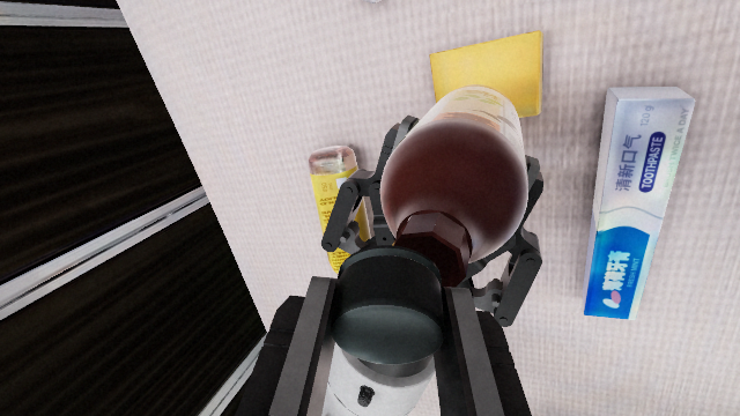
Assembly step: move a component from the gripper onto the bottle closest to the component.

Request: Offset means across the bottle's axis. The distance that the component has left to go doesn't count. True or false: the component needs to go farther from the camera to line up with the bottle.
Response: False

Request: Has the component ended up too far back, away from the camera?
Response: Yes

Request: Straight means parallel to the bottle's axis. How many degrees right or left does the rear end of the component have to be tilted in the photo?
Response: 16° left.

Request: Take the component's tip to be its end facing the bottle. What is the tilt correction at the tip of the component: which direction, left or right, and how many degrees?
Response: Right, 16°

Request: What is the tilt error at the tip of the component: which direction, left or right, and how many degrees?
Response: Left, 16°

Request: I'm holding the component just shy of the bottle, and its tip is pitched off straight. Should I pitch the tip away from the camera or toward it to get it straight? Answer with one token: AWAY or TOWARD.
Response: AWAY

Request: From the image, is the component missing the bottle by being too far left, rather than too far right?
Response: Yes

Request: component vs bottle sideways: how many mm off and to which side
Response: 8.1 mm, left
